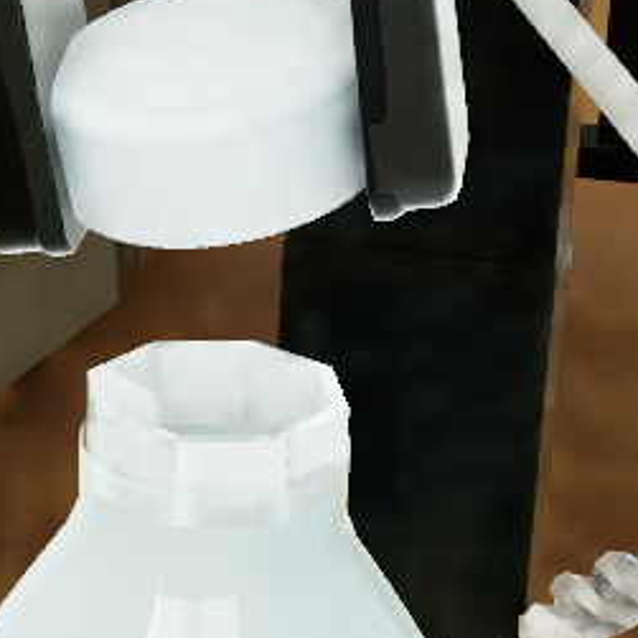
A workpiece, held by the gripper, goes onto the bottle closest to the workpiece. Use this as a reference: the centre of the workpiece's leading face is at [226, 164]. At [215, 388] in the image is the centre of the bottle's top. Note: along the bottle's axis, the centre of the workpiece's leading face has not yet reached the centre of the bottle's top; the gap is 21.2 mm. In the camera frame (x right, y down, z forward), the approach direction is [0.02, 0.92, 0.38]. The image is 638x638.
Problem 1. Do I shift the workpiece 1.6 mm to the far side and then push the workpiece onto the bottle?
No. That move goes the wrong way. Tilt the workpiece's upper end 11° right and 10° to the far side, pivoting on its lower end. Move the workpiece 1.6 mm to the near side. Then guide it straight on.
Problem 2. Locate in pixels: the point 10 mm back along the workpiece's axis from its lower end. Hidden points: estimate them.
[207, 64]
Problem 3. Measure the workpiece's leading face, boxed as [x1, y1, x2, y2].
[64, 86, 393, 250]
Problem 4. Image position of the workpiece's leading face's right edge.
[393, 140]
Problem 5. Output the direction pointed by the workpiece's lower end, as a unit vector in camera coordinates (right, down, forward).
[0.22, 0.83, 0.51]
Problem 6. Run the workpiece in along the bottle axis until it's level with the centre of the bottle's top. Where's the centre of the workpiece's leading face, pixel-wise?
[219, 381]
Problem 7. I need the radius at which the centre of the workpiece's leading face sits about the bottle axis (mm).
1.7
